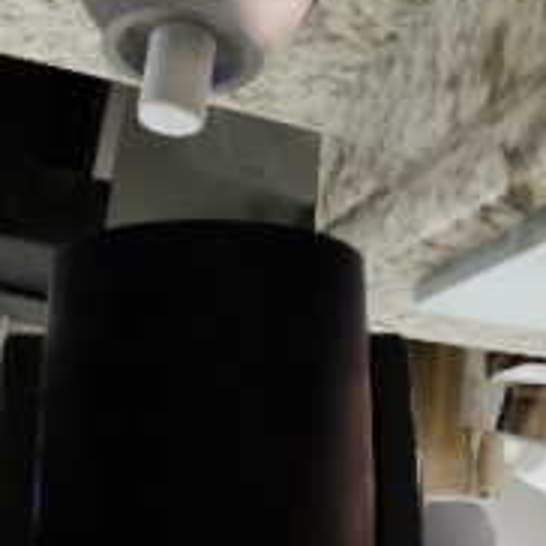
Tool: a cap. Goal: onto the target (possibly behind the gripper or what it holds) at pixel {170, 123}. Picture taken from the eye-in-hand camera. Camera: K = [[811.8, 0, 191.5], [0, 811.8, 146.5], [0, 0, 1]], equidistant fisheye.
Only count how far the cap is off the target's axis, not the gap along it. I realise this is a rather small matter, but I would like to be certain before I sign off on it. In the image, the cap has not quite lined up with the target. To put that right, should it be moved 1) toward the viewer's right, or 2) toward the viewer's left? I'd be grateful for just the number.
2
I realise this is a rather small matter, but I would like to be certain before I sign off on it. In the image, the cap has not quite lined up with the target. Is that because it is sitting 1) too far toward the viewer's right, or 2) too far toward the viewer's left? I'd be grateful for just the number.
1
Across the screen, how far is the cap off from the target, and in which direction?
10 mm to the right
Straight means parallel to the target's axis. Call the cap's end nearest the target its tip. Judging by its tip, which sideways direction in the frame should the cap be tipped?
Right
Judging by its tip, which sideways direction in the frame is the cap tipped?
Left
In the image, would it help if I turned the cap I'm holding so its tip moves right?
Yes
